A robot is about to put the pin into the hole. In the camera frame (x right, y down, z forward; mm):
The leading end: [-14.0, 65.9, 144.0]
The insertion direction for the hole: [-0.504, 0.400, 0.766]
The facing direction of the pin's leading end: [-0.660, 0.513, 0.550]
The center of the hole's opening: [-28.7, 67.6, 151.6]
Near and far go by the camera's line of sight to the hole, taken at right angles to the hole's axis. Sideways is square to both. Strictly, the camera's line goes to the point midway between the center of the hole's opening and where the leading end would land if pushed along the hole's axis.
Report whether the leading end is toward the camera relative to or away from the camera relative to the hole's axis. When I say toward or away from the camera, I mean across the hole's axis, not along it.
away
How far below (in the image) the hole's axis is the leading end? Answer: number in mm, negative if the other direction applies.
3.2
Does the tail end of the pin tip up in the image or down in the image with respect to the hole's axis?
up
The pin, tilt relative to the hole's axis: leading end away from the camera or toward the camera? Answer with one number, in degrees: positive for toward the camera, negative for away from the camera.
13.6
